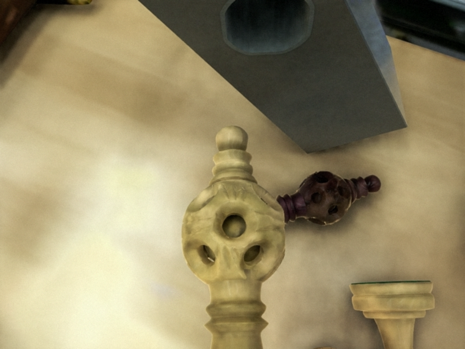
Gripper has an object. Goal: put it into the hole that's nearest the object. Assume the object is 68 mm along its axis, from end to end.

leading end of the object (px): (231, 128)
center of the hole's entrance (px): (267, 24)
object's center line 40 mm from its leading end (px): (237, 308)
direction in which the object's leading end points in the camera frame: [-0.03, -0.92, 0.39]
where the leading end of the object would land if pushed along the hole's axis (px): (229, 19)
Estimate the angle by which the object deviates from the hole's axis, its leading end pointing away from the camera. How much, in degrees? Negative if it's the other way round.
0
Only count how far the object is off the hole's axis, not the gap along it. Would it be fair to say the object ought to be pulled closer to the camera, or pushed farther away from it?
pushed
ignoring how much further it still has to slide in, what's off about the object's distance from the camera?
it's too close
